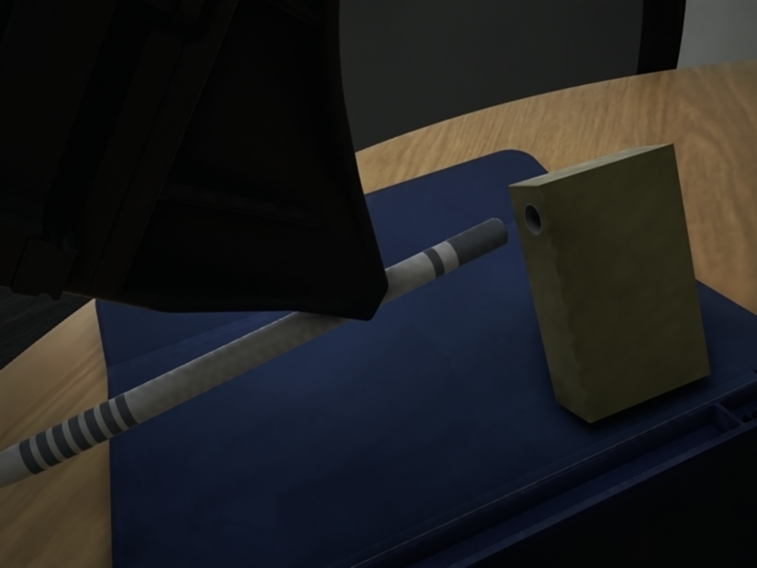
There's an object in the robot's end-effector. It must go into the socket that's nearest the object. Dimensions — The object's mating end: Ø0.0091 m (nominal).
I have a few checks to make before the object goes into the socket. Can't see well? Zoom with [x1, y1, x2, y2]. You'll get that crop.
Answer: [390, 140, 580, 330]
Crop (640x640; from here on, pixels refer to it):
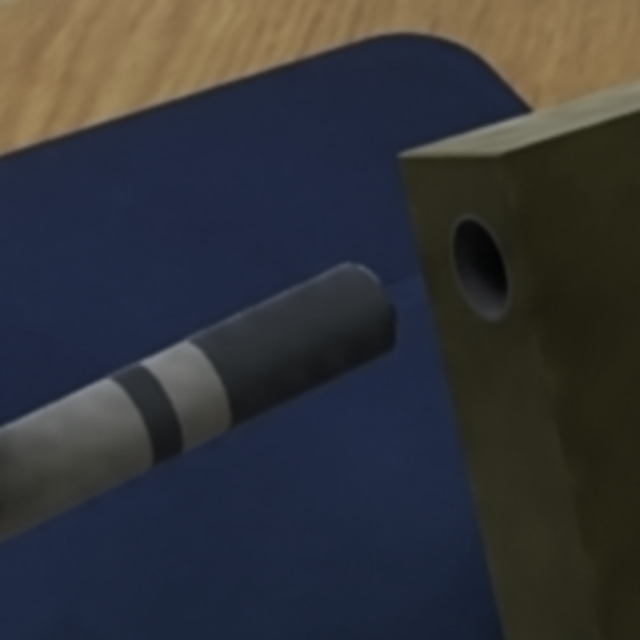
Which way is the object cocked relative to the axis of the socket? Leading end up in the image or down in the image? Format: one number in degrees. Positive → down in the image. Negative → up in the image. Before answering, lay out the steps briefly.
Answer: Leading end at [371, 306]
30 mm back along its center line: [87, 442]
If it were straight, that would be at [68, 404]
The difference has a component of 41.8 px down in the image
At about 11.41 px/mm, that's 41.8 / 11.41 = 3.7 mm
Its back end leans asin(3.7 / 30) = 7° that way, so its leading end points up in the image
Answer: -7
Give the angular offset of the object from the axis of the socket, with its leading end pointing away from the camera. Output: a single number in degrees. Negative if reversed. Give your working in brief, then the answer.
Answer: If it were straight, the object would be seen about 66° from end-on
It's seen about 64° from end-on
Its back end leans 66 - 64 = 2° towards the camera, so its leading end points away from the camera
Answer: 2
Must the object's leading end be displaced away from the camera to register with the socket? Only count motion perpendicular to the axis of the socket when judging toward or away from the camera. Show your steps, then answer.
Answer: Leading end at [371, 306], socket at [479, 268]
Gap along the axis ≈ 14.7 mm
Pushed straight in, it lands at [513, 260]
Its miss has a component of 34.5 px towards the camera
Scale that way ≈ 5.06 px/mm
Offset = 34.5 / 5.06 = 6.8 mm
Answer: Yes
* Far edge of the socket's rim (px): [457, 275]
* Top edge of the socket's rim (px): [464, 219]
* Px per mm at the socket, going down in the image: 10.5
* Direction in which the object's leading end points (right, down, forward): [0.88, -0.42, 0.24]
